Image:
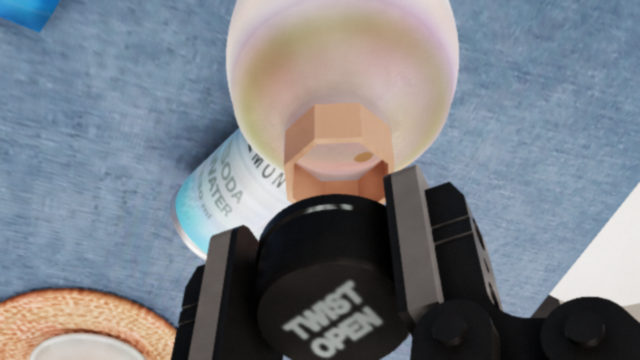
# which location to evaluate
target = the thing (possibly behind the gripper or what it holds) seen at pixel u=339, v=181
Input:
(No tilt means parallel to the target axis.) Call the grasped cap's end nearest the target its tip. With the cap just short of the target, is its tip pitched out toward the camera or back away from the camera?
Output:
Back away from the camera

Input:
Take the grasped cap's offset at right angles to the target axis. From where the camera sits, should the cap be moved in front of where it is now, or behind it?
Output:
behind

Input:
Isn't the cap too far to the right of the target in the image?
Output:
No

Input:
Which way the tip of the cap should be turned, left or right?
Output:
It should be turned to the left.

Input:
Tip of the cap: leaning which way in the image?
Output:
Right

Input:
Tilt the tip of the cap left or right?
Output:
Left
